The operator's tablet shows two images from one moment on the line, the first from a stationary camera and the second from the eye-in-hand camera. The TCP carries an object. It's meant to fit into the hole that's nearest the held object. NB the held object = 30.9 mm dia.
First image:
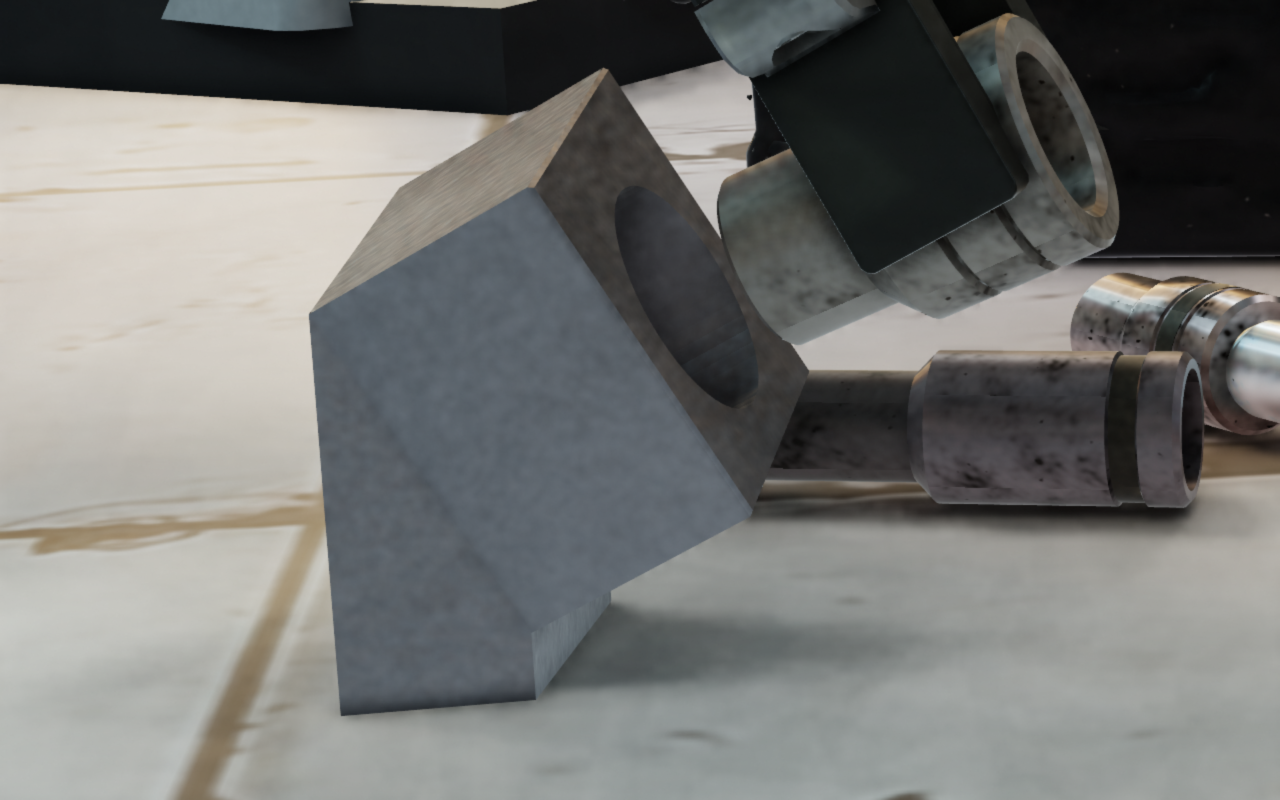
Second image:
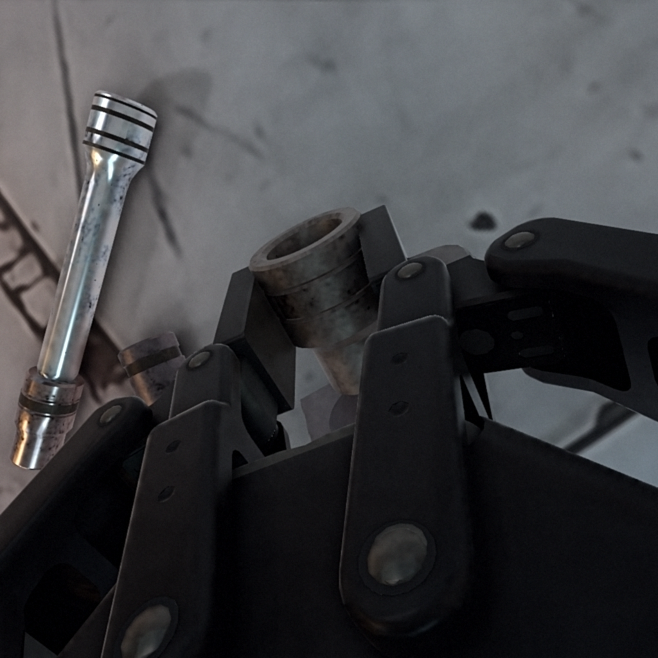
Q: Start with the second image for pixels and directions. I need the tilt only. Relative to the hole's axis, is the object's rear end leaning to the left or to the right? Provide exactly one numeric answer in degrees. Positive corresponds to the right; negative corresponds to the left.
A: 2

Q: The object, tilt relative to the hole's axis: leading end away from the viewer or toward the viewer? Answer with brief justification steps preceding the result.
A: Leading end at [369, 369]
30 mm back along its center line: [323, 278]
If it were straight, that would be at [321, 283]
The difference has a component of 3.5 px away from the viewer
At about 1.53 px/mm, that's 3.5 / 1.53 = 2.3 mm
Its rear end leans asin(2.3 / 30) = 4° that way, so its leading end points toward the viewer
Answer: Toward

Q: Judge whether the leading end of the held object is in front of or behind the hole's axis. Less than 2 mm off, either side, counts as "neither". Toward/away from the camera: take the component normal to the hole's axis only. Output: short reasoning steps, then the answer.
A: The second image: leading end at [369, 369], hole at [378, 404]
The first image: leading end at [761, 262], hole at [687, 296]
Let g be the gap along the axis, d the offset away from the second image's camera, and s the offset to the right in the second image
s ≈ 2.8 mm
In the second image it looks 9.5 mm out along the axis: 0.8 g + 0.6 d - 0.01 s = 9.5
In the first image it looks 0.8 mm across the axis (down is positive): 0.97 d + 0.26 s = 0.8
Solving: g = 11.9 mm, d = 0.1 mm
Answer: neither
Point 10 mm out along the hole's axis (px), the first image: [752, 260]
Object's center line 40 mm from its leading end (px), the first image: [1044, 136]
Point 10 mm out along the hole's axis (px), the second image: [363, 379]
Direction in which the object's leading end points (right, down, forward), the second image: [0.43, 0.81, 0.40]
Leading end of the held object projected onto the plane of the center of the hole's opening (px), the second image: [386, 399]
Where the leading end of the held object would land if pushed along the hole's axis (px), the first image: [684, 305]
